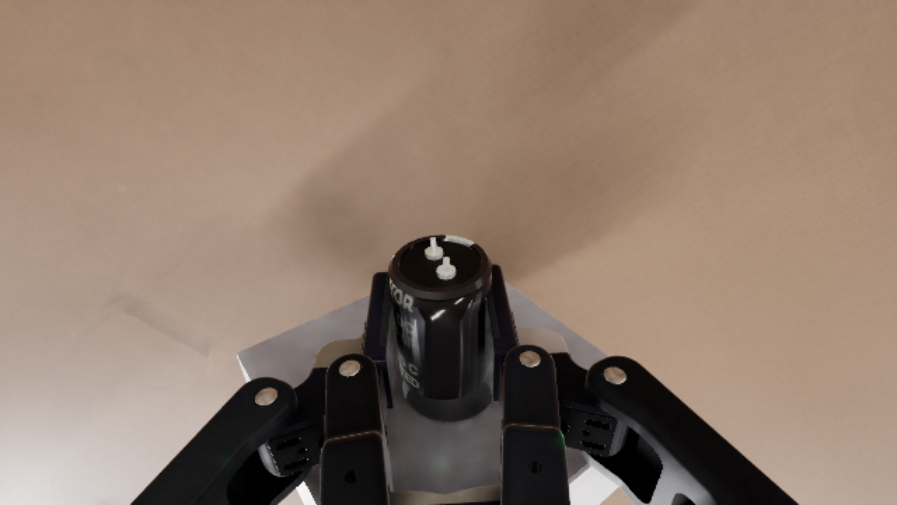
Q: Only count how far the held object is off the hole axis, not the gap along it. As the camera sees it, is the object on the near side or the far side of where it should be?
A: the far side
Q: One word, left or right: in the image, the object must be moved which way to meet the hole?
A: right
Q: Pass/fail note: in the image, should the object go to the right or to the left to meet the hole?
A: To the right
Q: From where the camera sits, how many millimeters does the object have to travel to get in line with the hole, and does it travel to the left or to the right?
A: 1 mm, to the right
